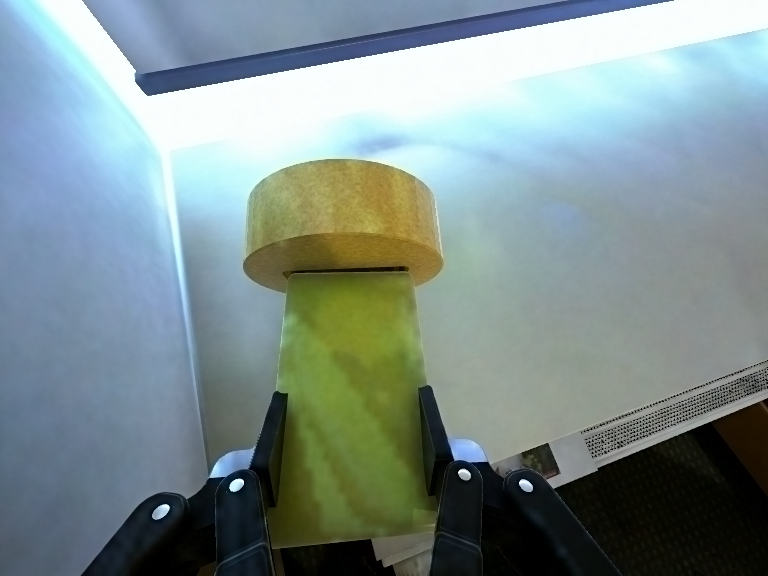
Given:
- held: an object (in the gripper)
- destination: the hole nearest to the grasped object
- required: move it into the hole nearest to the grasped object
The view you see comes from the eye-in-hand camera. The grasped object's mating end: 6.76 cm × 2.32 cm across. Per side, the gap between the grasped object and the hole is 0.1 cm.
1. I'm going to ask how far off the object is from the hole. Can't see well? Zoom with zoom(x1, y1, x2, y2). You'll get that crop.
zoom(90, 106, 560, 576)
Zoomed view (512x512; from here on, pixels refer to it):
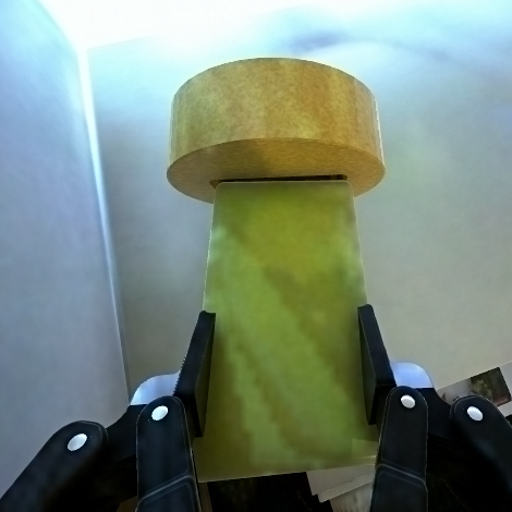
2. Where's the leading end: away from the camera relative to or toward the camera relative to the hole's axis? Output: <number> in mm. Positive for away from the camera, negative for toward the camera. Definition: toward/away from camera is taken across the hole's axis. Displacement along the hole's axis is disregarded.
-2
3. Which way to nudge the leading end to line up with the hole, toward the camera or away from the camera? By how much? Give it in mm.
away, 2 mm
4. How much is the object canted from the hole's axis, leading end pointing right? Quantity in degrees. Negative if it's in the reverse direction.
1
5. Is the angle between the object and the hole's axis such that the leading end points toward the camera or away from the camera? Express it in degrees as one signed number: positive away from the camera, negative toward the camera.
14
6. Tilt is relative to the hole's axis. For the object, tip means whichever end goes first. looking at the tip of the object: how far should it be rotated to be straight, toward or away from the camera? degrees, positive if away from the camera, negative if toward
-14°
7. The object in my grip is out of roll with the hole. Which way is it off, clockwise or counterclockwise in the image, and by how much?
Clockwise, by 3°.
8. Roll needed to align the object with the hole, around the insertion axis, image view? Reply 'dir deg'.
ccw 3
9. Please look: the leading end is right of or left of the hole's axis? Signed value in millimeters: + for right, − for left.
2
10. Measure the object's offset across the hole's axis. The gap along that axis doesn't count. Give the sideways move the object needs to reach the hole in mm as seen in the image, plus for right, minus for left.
-2 mm
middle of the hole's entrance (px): [280, 184]
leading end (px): [285, 189]
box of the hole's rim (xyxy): [206, 174, 348, 194]
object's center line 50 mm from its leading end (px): [286, 285]
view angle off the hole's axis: 72°
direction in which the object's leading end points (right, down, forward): [-0.07, -0.86, 0.50]
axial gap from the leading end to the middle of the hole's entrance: 3 mm
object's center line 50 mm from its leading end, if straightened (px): [288, 289]
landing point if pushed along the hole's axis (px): [285, 183]
